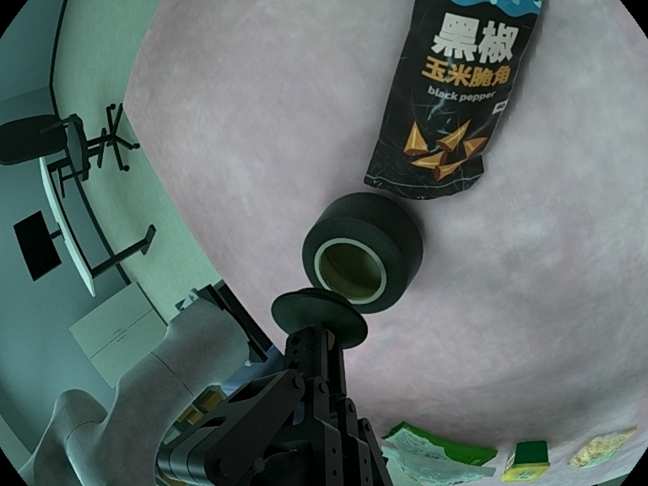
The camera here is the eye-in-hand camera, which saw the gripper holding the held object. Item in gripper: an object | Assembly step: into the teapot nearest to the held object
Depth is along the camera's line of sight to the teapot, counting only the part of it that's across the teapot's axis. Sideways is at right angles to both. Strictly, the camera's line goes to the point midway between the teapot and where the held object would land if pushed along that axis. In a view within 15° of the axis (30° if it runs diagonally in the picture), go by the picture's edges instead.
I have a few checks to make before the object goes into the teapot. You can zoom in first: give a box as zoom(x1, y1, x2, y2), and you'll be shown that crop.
zoom(250, 210, 420, 380)
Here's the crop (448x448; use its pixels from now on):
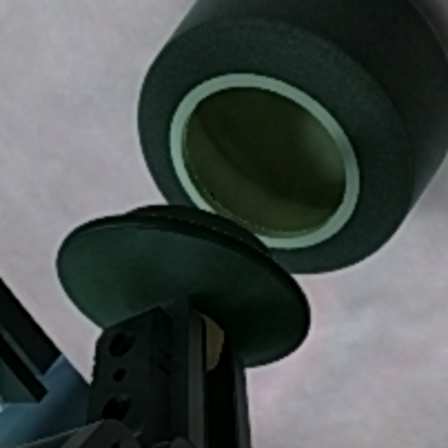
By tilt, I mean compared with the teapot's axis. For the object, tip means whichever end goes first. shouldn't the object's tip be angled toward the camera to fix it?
no
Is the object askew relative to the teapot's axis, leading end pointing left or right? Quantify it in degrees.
15° left
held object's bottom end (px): [193, 261]
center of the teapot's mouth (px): [260, 167]
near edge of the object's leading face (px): [227, 217]
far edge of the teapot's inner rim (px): [223, 219]
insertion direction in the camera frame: [0.45, -0.44, 0.78]
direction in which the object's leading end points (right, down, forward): [0.25, -0.64, 0.73]
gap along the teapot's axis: 42 mm
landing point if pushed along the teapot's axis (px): [260, 167]
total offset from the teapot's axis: 0 mm
